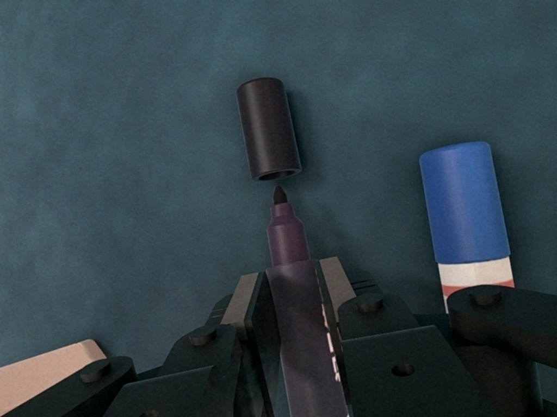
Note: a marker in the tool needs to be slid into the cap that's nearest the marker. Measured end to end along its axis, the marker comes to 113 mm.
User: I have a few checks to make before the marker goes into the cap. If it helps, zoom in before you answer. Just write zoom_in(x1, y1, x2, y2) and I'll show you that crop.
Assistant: zoom_in(200, 110, 380, 290)
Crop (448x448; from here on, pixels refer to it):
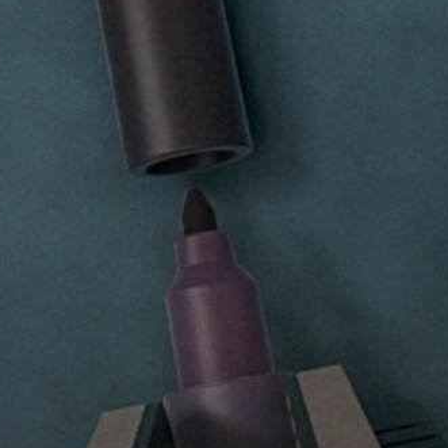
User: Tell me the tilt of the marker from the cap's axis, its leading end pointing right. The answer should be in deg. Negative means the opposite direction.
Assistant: +0.5
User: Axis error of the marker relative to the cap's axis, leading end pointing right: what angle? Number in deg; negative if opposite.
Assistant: +0.5
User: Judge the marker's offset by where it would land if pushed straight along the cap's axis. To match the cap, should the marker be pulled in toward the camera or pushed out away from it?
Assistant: Pushed out
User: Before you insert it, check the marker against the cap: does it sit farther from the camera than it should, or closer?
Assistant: Closer
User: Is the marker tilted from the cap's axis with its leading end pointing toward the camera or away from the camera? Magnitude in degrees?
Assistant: 5.1° away
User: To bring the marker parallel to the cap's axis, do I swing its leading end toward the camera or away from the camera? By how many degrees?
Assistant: 5.1° toward
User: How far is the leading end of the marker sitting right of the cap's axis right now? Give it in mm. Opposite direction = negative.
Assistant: -0.3
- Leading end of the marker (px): (192, 188)
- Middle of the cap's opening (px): (190, 162)
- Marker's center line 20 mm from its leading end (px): (220, 340)
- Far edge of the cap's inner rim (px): (191, 170)
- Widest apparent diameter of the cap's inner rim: 91 px
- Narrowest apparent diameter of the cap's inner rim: 17 px
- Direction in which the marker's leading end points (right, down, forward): [-0.17, -0.97, 0.19]
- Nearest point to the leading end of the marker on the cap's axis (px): (196, 197)
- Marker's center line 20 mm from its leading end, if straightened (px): (222, 341)
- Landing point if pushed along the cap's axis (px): (185, 152)
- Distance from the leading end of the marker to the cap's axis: 7.8 mm
